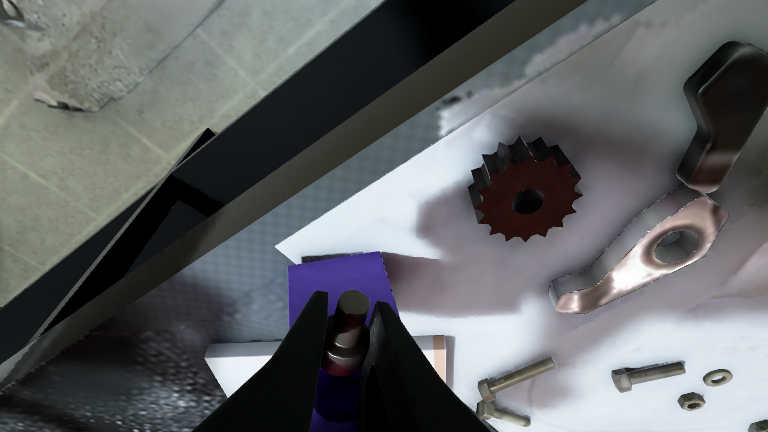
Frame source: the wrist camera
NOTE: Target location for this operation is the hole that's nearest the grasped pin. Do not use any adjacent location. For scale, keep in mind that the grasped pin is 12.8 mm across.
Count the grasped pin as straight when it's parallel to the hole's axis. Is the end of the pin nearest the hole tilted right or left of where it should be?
left
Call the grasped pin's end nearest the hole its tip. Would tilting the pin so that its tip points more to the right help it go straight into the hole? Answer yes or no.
yes
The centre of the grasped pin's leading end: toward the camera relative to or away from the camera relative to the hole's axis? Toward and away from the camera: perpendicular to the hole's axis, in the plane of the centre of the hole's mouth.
away
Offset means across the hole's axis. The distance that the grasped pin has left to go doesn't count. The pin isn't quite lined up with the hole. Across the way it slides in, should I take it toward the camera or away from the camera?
toward
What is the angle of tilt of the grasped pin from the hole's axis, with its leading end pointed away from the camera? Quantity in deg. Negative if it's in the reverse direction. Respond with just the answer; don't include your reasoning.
5
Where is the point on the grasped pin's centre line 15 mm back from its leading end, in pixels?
(350, 314)
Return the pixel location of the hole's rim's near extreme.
(349, 421)
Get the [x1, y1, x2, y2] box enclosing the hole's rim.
[310, 359, 377, 421]
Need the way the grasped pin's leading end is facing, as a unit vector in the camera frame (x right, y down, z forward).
[-0.23, 0.77, 0.60]
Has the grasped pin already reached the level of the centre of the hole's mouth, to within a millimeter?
no
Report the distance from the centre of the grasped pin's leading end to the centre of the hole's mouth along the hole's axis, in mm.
13 mm
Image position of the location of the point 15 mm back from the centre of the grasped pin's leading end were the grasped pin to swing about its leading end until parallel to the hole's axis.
(332, 312)
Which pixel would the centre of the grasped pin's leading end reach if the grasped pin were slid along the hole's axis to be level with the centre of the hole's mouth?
(344, 382)
